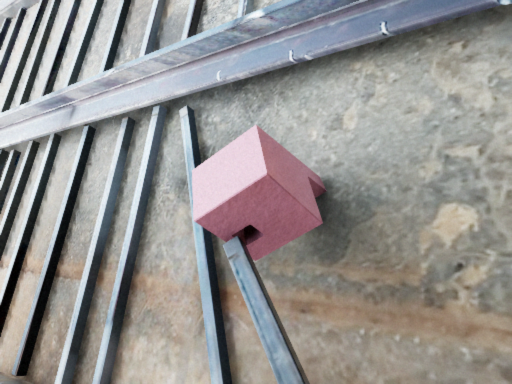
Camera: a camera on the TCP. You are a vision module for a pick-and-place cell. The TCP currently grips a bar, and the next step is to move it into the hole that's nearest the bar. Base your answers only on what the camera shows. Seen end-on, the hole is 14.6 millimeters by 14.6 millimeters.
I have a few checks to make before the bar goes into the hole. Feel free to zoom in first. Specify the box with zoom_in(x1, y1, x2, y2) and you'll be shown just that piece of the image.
zoom_in(180, 200, 280, 300)
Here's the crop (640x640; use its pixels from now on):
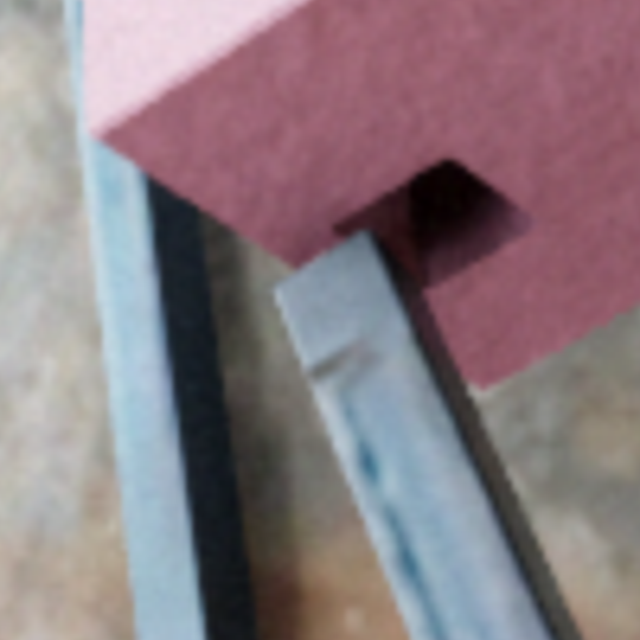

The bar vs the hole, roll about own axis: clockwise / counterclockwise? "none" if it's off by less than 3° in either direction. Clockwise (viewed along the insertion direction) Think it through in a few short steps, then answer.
Across its leading end, its midline runs from (296, 316) to (395, 254)
Matched to the hole, that would run from (304, 322) to (388, 248)
So it's rolled about 13° clockwise
Final answer: Clockwise

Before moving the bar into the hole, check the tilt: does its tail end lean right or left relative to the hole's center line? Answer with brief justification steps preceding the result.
Leading end at (346, 285)
30 mm back along its center line: (447, 521)
If it were straight, that would be at (379, 563)
The difference has a component of 73.3 px right
At about 11.71 px/mm, that's 73.3 / 11.71 = 6.3 mm
Its tail end leans asin(6.3 / 30) = 12° that way, so its leading end points left
Final answer: Right

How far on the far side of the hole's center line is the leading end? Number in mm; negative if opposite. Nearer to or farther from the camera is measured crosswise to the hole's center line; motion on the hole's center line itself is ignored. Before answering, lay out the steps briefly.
Leading end at (346, 285), hole at (436, 226)
Gap along the axis ≈ 4.1 mm
Pushed straight in, it lands at (342, 251)
Its miss has a component of 11.2 px farther from the camera
Scale that way ≈ 6.55 px/mm
Offset = 11.2 / 6.55 = 1.7 mm
Final answer: 1.7

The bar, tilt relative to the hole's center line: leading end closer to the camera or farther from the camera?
Farther

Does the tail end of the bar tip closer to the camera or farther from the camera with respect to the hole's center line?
Closer

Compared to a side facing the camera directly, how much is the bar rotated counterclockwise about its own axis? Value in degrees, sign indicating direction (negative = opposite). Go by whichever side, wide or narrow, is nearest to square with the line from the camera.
12
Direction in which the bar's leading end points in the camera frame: [-0.33, -0.57, 0.75]
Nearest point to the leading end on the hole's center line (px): (441, 260)
